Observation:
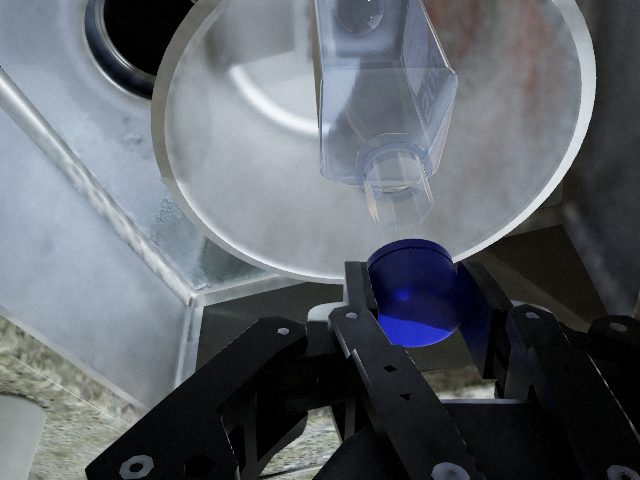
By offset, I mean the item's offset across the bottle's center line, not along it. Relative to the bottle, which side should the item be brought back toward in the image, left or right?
Right
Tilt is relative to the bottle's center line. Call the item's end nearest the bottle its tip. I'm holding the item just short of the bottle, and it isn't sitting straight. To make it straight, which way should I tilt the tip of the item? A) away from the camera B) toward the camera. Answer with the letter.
B
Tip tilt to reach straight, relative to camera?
7.5° toward the camera.
